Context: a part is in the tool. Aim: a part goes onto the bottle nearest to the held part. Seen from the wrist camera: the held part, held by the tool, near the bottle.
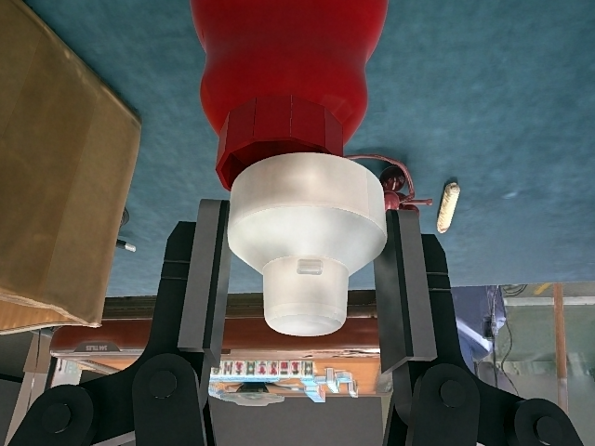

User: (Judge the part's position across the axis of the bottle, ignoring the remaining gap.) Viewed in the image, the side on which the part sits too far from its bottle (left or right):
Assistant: Right
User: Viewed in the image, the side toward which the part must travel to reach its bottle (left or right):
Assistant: Left
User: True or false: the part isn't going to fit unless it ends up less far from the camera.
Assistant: True
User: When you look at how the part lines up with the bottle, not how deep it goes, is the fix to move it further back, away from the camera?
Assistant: No
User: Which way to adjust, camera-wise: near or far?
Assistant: Near.
